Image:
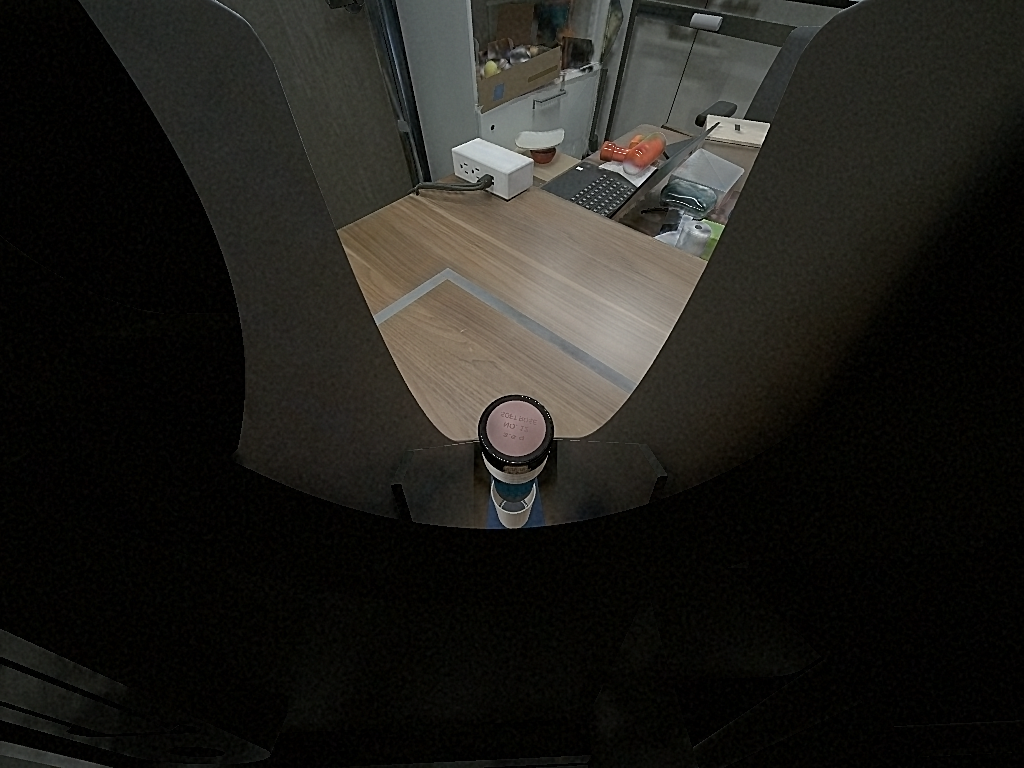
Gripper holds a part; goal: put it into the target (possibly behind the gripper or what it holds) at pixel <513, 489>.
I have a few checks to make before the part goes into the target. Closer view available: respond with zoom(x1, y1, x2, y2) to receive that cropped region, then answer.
zoom(460, 450, 580, 570)
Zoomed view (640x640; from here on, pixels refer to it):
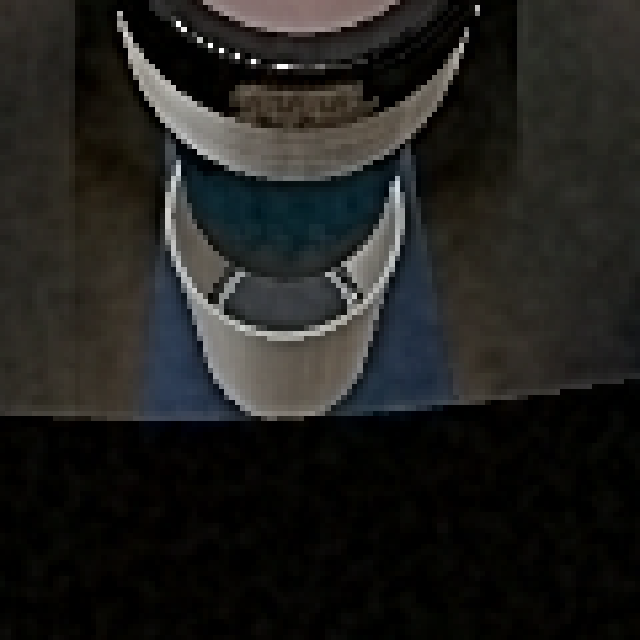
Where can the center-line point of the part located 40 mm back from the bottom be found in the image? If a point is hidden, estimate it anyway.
(293, 16)
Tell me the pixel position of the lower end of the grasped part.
(287, 173)
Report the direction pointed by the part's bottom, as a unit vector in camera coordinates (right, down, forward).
[0.00, 0.50, 0.87]
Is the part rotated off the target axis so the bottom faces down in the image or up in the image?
Up
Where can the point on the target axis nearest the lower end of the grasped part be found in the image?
(284, 194)
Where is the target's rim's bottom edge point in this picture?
(284, 332)
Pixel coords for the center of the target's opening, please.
(284, 211)
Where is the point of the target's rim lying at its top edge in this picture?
(284, 99)
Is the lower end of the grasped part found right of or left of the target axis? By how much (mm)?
Right, 0.2 mm
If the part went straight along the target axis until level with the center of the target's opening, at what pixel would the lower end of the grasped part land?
(287, 191)
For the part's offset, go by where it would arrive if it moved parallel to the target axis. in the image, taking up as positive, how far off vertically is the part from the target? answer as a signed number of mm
+1.6 mm
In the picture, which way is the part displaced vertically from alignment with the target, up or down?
Up
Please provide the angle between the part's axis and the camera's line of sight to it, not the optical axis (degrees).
12.1°
